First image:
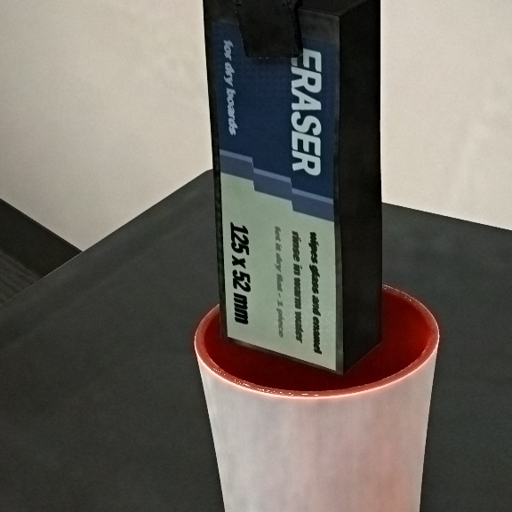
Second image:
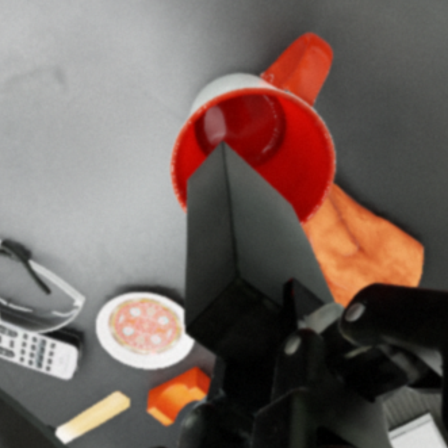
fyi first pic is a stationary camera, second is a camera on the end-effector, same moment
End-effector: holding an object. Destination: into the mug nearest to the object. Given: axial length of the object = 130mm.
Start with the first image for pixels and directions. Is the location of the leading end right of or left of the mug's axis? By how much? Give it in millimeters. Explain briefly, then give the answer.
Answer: Leading end at (300, 340), mug at (316, 331)
Gap along the axis ≈ 3.1 mm
Pushed straight in, it lands at (300, 348)
Its miss has a component of 16.1 px left
Scale that way ≈ 2.72 px/mm
Offset = 16.1 / 2.72 = 5.9 mm
Final answer: 5.9 mm left
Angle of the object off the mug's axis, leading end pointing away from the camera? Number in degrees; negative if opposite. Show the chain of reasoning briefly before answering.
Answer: If it were straight, the object would be seen about 61° from end-on
It's seen about 60° from end-on
Its tail end leans 61 - 60 = 1° closer to the camera, so its leading end points farther from the camera
Final answer: 1
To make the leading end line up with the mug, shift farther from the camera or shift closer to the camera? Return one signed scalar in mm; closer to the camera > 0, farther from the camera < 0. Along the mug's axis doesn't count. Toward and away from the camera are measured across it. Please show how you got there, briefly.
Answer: The first image: leading end at (300, 340), mug at (316, 331)
The second image: leading end at (240, 191), mug at (254, 170)
Let g be the gap along the axis, d the offset away from the first image's camera, and s the offset to the right in the first image
s ≈ -5.9 mm
In the first image it looks -3.2 mm out along the axis: 0.87 g + 0.49 d = -3.2
In the second image it looks 8.4 mm out along the axis: 0.35 g - 0.83 d + 0.43 s = 8.4
Solving: g = 3.0 mm, d = -11.9 mm
Final answer: -11.9
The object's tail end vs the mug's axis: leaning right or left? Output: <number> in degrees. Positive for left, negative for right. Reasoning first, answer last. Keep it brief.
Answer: Leading end at (300, 340)
50 mm back along its center line: (296, 215)
If it were straight, that would be at (295, 215)
The difference has a component of 1.1 px right
At about 2.88 px/mm, that's 1.1 / 2.88 = 0.4 mm
Its tail end leans asin(0.4 / 50) = 0° that way
Final answer: 0
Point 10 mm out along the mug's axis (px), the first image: (315, 307)
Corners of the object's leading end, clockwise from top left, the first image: (216, 339), (262, 306), (385, 342), (341, 378)
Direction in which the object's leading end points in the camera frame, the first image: [0.04, 0.83, 0.55]
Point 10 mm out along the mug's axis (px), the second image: (256, 176)
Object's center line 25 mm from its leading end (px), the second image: (244, 210)
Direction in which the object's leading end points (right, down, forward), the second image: [-0.09, -0.22, 0.97]
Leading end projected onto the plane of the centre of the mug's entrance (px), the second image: (239, 189)
